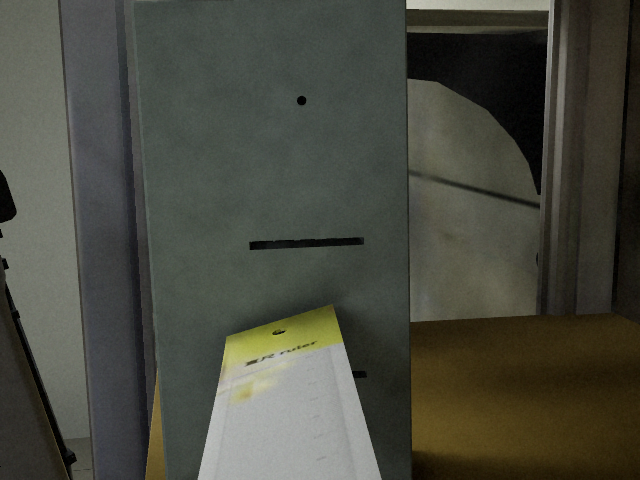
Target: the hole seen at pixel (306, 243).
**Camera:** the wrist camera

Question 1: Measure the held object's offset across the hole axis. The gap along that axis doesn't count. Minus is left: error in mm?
-9 mm

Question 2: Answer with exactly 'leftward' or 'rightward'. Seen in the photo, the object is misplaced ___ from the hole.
leftward

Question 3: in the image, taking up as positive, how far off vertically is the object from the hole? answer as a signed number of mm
-26 mm

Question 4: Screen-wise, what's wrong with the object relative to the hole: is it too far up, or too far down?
It's too far down on the screen.

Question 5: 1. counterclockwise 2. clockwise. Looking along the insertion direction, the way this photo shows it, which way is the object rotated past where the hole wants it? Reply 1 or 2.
1
